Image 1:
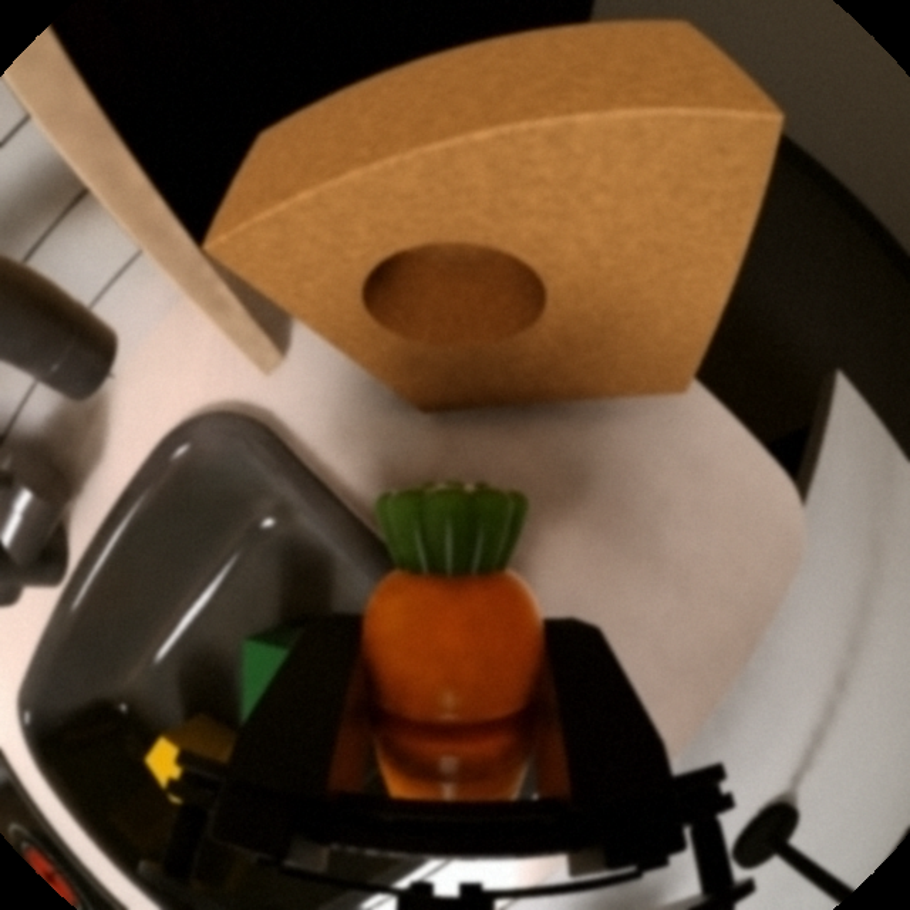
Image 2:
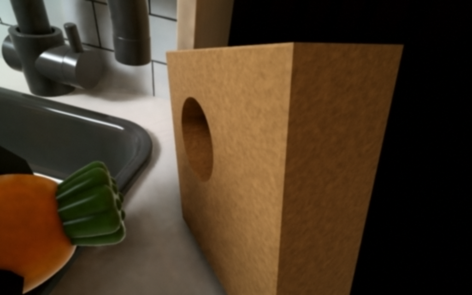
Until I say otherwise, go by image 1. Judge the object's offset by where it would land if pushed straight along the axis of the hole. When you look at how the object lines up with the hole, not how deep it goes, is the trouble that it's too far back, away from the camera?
Yes

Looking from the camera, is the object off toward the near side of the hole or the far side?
Far side

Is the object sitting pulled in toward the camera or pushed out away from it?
Pushed out away from the camera, 21 mm.

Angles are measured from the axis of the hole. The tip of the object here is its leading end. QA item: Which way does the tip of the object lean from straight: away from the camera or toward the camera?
The tip leans 4.1° toward the camera.

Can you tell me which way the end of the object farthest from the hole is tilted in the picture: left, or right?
Right

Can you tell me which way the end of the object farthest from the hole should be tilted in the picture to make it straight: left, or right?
Left
